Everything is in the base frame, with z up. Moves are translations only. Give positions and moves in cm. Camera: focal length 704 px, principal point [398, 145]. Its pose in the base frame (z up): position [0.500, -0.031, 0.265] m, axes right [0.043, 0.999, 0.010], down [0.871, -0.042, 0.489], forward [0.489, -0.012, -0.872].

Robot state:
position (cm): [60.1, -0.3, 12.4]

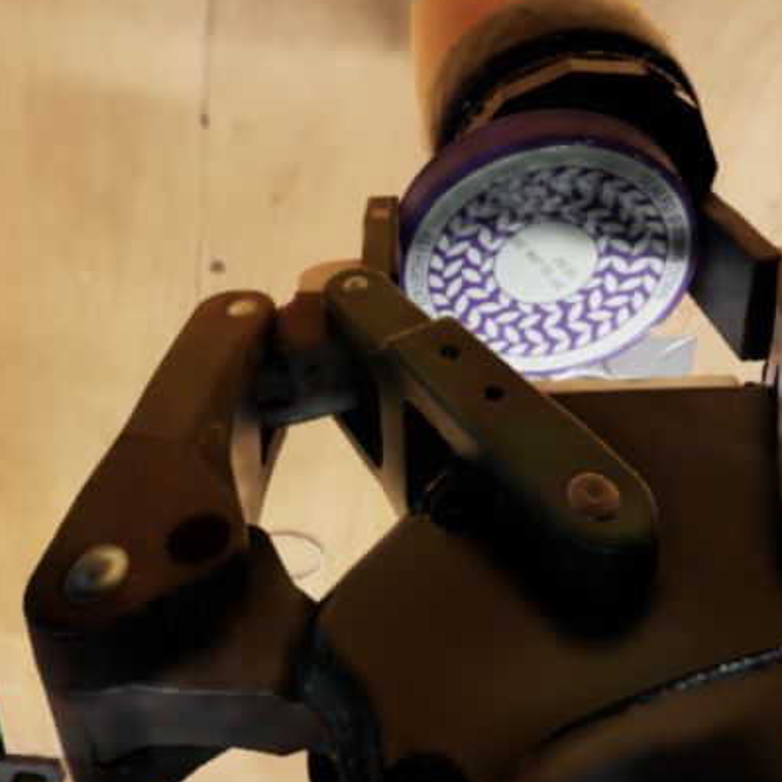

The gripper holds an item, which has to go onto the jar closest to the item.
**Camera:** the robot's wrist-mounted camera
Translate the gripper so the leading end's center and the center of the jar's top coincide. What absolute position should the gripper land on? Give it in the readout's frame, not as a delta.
[59.2, 0.8, 11.7]
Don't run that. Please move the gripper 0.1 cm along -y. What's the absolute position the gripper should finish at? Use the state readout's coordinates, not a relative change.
[60.1, -0.4, 12.4]
